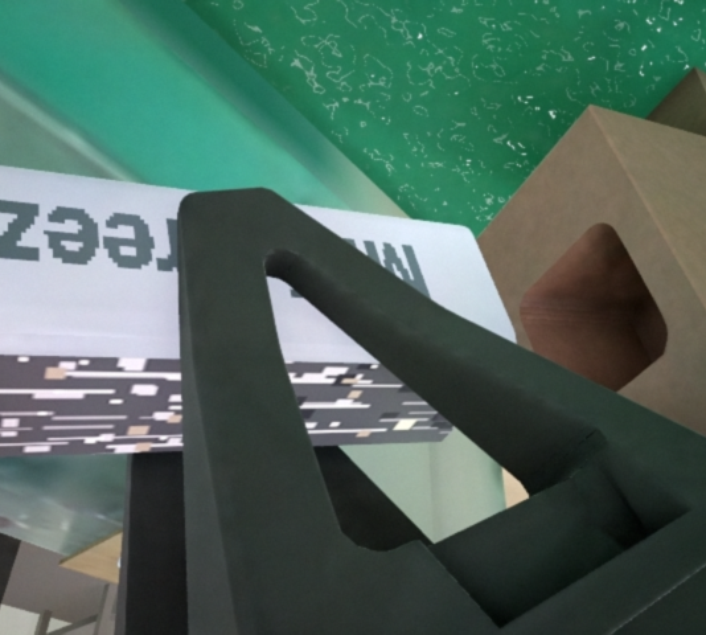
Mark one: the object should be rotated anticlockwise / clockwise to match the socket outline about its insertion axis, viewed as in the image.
clockwise

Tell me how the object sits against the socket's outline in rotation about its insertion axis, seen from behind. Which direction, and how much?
Counterclockwise, 3 degrees

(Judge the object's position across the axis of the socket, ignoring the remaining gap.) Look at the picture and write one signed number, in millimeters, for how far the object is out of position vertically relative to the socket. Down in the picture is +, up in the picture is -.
+3.9 mm

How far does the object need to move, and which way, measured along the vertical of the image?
3.9 mm toward the top

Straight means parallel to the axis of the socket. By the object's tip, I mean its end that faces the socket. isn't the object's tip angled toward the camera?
yes

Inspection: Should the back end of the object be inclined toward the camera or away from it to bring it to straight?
The back end should be inclined 4° toward the camera.

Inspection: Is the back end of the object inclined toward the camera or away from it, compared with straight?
The back end is inclined 4° away from the camera.
